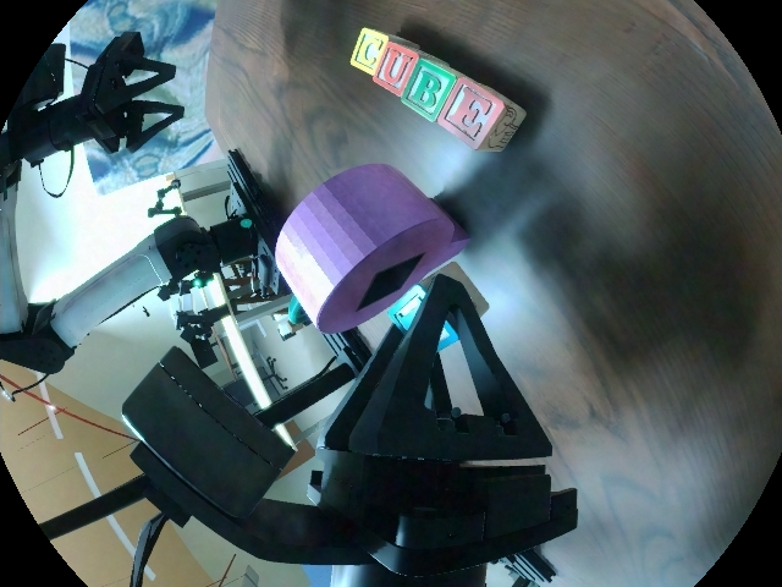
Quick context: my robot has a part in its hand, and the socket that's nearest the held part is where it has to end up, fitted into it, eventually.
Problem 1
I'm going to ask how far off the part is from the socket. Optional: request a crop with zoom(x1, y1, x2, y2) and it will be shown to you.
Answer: zoom(300, 200, 470, 370)
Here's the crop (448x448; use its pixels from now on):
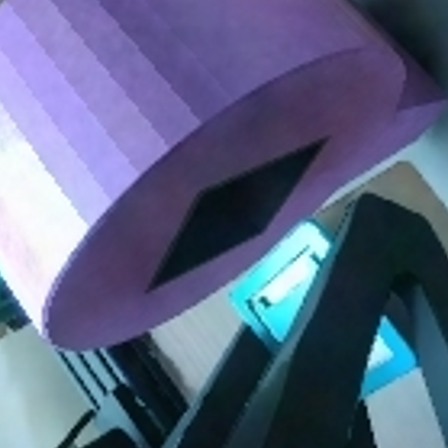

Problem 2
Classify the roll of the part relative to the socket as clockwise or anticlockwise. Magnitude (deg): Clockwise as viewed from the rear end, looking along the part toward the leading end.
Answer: Clockwise, 1.7 deg

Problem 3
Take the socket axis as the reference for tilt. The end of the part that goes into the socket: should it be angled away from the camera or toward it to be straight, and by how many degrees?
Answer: Away from the camera, 7.5°

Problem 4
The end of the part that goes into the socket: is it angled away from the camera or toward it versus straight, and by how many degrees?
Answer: Toward the camera, 7.5°

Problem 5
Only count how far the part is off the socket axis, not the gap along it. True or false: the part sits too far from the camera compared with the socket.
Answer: False

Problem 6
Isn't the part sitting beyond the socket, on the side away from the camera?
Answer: No
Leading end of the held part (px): [315, 224]
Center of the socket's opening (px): [236, 215]
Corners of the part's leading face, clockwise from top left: [224, 294], [307, 215], [405, 154], [321, 231]
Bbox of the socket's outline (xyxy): [152, 142, 322, 287]
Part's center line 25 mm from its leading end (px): [398, 333]
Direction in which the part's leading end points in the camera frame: [-0.60, -0.79, 0.13]
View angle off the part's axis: 84.9 deg

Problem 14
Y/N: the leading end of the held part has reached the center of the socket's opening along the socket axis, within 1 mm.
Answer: No
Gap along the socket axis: 12.5 mm
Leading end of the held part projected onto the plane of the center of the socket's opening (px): [273, 174]
